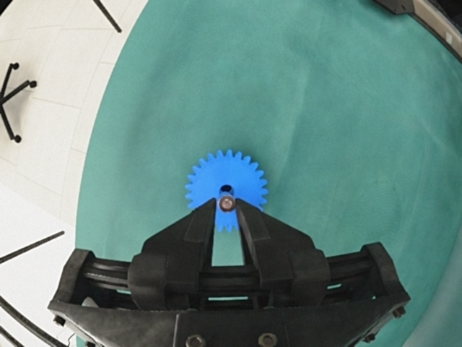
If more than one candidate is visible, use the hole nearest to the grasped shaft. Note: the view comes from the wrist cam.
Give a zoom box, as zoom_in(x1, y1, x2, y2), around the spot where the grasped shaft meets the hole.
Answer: zoom_in(200, 140, 300, 240)
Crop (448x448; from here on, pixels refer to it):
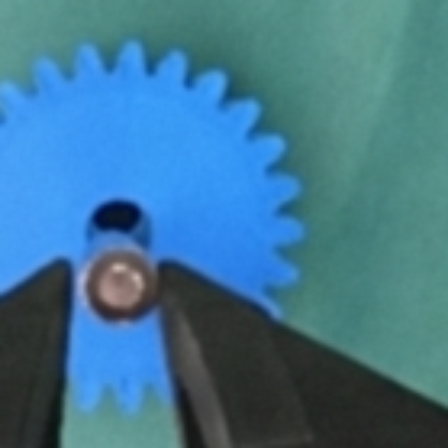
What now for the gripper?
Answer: Tilt the grasped shaft's tail end 5 degrees down in the image, pivoting on its leading end. Move the grasped shaft 2.0 mm right and 3.9 mm up in the image. Then push it straight in.
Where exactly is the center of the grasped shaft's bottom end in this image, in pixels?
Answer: (111, 261)
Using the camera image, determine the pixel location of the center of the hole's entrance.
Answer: (119, 231)
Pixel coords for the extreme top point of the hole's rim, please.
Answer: (119, 200)
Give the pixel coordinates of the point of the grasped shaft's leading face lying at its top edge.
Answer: (111, 231)
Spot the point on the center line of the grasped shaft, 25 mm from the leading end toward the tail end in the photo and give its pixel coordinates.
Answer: (115, 272)
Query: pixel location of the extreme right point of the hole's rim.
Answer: (151, 231)
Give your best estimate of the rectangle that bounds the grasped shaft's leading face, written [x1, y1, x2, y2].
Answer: [81, 231, 141, 291]
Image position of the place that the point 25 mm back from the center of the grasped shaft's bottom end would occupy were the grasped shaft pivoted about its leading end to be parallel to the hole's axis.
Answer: (113, 283)
